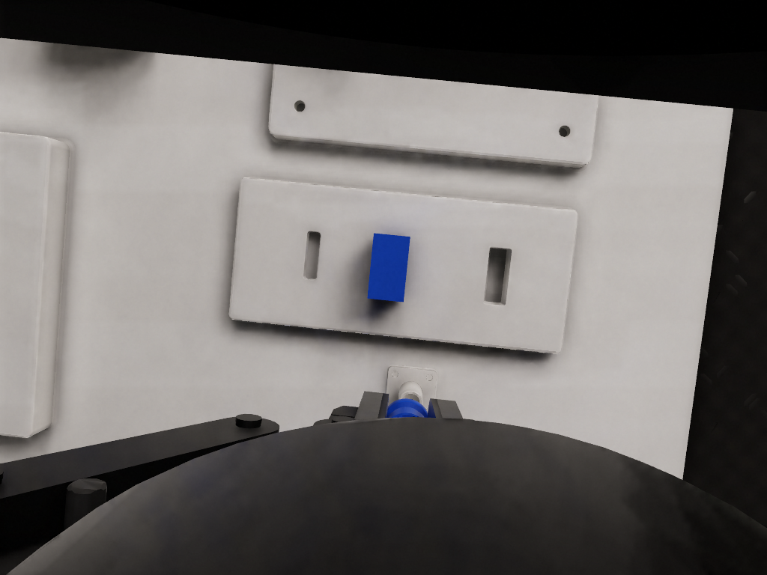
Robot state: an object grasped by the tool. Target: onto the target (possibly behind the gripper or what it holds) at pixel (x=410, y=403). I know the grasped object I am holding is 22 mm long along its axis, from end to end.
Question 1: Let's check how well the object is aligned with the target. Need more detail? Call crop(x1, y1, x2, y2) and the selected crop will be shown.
crop(350, 340, 480, 470)
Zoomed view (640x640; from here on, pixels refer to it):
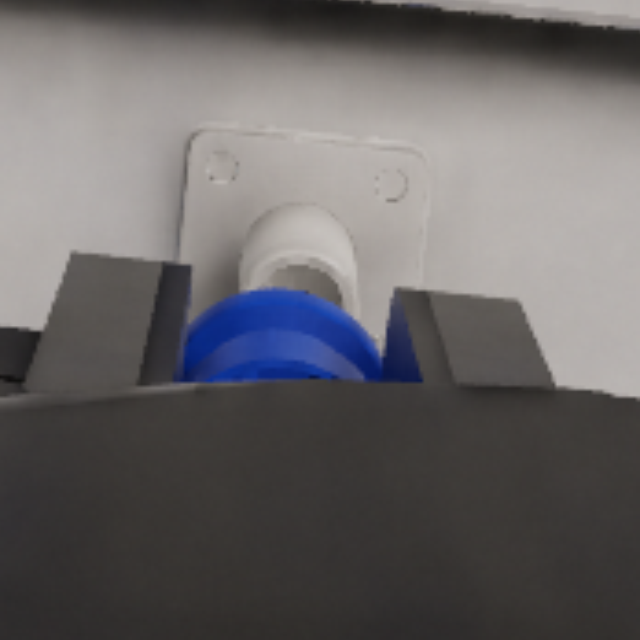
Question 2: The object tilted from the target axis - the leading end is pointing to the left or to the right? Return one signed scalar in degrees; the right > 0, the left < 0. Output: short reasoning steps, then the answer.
Leading end at (274, 402)
10 mm back along its center line: (275, 452)
If it were straight, that would be at (274, 453)
The difference has a component of 1.1 px to the right
At about 18.33 px/mm, that's 1.1 / 18.33 = 0.1 mm
Its rear end leans asin(0.1 / 10) = 1° that way, so its leading end points to the left
Final answer: -1
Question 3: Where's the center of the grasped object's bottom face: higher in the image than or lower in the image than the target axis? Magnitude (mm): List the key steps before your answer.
Leading end at (274, 402), target at (299, 310)
Gap along the axis ≈ 32.7 mm
Pushed straight on, it lands at (276, 270)
Its miss has a component of 40.0 px toward the top of the picture
Scale that way ≈ 14.43 px/mm
Offset = 40.0 / 14.43 = 2.8 mm
Final answer: Higher, 2.8 mm
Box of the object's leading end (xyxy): [157, 286, 392, 518]
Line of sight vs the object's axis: 15°
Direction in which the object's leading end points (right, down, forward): [0.03, -0.06, 1.00]
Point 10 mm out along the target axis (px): (299, 348)
